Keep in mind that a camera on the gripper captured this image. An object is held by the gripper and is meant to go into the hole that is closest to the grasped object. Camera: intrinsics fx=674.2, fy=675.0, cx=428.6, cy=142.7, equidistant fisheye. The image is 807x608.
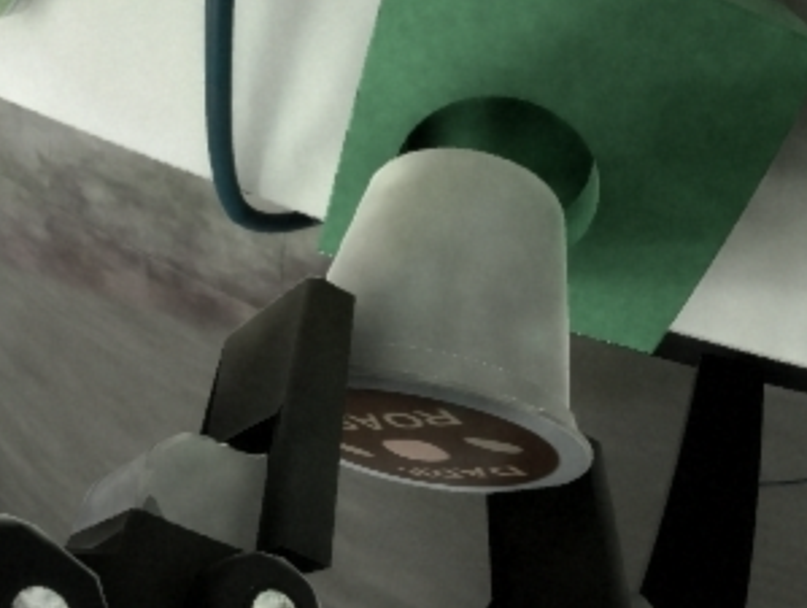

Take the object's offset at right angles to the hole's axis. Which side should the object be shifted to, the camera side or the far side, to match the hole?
The far side, 3 mm.
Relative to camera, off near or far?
Near
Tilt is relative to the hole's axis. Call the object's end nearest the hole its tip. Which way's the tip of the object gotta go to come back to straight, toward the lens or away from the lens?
Away
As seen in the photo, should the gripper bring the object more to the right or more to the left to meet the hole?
It should bring it more to the right.
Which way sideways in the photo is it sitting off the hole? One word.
left
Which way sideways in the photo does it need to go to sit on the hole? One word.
right
